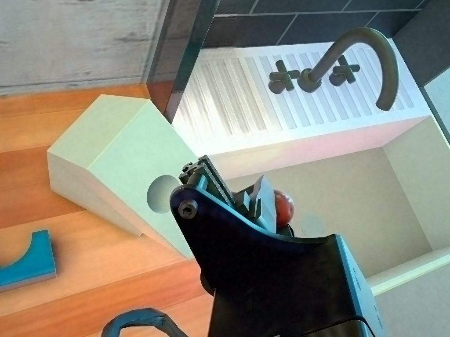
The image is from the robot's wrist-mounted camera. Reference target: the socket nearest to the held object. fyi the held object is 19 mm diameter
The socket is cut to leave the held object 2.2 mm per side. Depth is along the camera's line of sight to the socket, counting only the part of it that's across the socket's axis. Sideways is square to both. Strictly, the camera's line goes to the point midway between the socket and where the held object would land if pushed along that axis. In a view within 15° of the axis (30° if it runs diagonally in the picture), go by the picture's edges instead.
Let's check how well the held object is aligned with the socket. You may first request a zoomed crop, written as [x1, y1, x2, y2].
[110, 140, 210, 240]
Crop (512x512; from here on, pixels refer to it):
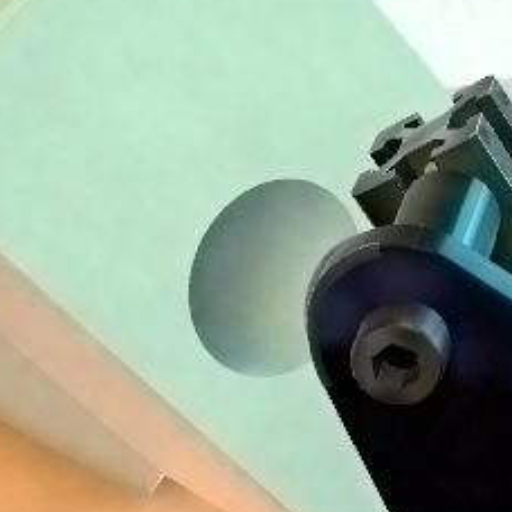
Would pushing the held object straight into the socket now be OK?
Not yet. Tilt the held object's back end 12° down in the image and 7° toward the camera, pivoting on its leading end. Shift the held object 2.5 mm toward the camera. Then push it straight in.
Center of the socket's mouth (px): (278, 278)
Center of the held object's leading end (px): (349, 307)
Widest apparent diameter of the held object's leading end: 146 px
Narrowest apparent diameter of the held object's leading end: 101 px
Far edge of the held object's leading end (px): (395, 329)
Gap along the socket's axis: 11.3 mm
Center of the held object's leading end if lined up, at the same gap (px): (332, 301)
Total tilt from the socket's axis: 14°
